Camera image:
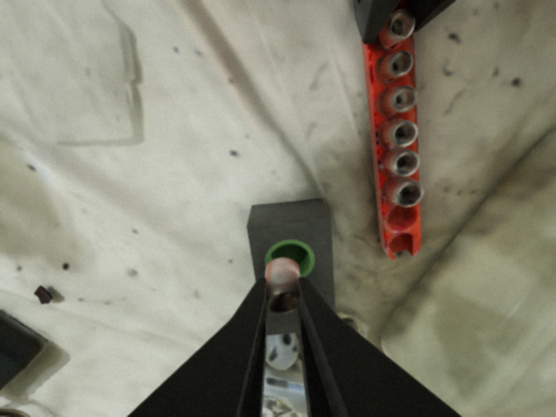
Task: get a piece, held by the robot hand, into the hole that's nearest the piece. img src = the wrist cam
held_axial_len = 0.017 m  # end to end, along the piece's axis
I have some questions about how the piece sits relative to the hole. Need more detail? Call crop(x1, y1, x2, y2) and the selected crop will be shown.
crop(240, 230, 340, 330)
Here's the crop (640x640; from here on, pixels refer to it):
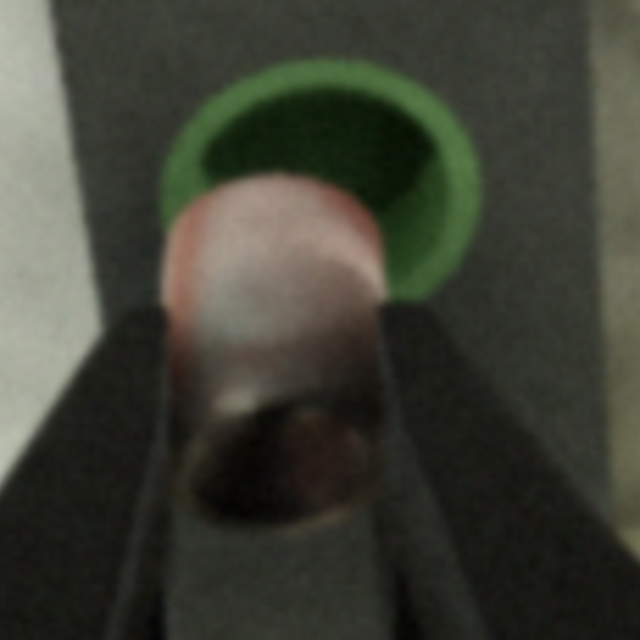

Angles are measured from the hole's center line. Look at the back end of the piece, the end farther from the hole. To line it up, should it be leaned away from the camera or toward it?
Toward it

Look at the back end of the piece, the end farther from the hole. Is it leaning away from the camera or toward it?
Away

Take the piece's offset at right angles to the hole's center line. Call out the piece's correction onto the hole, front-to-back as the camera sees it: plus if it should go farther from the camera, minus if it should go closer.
+2 mm

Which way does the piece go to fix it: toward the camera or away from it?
Away from the camera, 2 mm.

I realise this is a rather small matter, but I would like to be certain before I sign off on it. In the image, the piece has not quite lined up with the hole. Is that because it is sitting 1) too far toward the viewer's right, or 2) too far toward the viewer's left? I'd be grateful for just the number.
2

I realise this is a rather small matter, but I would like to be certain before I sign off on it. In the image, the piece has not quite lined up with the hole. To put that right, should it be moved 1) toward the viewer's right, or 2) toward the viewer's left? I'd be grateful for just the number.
1

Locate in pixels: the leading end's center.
(273, 253)

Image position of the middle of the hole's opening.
(320, 199)

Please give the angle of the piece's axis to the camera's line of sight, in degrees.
45

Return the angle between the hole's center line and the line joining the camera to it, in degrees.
31

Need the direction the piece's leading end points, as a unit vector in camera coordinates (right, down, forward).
[-0.01, -0.54, 0.84]

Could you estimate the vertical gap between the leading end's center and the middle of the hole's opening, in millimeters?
10

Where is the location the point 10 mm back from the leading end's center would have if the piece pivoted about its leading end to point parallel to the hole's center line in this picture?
(276, 346)

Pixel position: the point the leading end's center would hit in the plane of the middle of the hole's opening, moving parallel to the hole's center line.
(271, 172)
